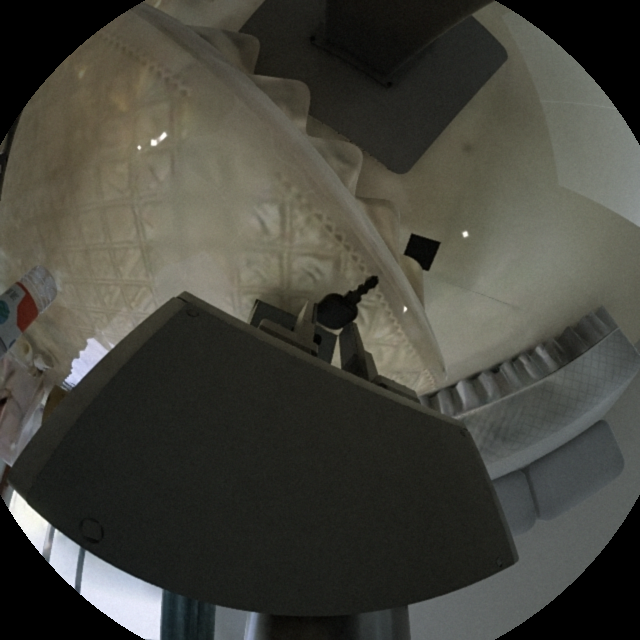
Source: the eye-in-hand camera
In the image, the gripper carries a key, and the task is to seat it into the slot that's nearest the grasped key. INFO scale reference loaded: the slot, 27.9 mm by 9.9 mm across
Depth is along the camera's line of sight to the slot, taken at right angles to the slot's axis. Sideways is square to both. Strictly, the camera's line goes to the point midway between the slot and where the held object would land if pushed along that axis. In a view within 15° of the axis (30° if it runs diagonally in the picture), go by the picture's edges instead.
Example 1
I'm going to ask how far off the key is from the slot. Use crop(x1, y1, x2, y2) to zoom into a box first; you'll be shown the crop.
crop(260, 210, 420, 370)
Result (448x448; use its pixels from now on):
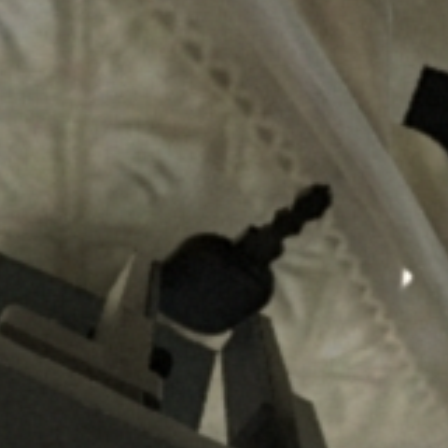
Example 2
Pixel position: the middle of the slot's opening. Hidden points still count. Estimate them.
[130, 351]
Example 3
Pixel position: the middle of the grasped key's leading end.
[175, 313]
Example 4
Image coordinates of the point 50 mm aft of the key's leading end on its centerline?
[279, 229]
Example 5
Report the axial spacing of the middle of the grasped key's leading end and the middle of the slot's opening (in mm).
19.8 mm
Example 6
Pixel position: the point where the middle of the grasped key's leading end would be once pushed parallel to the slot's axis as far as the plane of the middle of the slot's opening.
[145, 331]
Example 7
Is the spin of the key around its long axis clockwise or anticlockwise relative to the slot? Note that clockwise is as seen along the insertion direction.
clockwise
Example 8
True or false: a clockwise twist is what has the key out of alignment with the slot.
True
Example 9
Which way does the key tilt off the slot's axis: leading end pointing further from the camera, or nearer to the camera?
nearer
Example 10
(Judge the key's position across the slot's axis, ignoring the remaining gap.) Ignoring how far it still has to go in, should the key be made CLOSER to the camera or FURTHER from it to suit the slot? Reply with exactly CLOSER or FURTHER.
CLOSER
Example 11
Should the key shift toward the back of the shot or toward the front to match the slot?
Toward the front
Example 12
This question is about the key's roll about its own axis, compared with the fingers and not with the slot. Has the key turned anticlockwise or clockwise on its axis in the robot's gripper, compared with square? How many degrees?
clockwise, 0.7 degrees
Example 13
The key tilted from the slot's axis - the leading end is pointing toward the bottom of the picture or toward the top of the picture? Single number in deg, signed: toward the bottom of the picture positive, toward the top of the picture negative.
4.2
